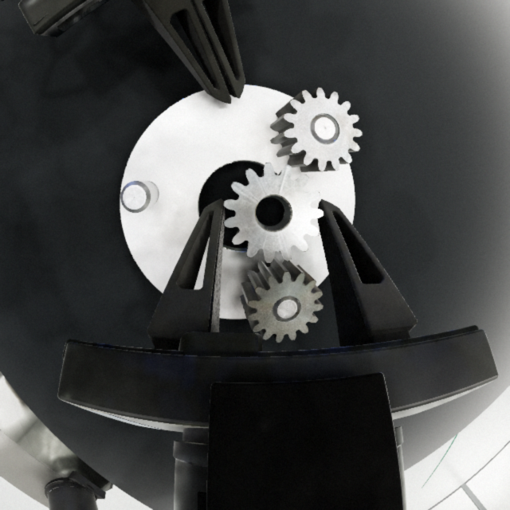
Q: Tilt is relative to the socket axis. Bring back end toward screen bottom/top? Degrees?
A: Toward screen bottom, 6°
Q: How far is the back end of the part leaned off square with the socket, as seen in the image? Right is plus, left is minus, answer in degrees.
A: -11°
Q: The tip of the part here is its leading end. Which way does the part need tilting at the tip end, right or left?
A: Left
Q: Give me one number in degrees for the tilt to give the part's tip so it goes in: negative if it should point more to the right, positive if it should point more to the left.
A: +11°
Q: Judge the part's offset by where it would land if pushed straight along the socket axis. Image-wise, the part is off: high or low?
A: Low
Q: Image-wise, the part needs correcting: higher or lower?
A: Higher
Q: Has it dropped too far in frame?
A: Yes
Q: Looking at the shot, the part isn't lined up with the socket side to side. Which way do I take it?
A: Left
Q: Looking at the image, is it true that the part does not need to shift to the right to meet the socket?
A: Yes
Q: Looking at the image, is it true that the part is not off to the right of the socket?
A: No
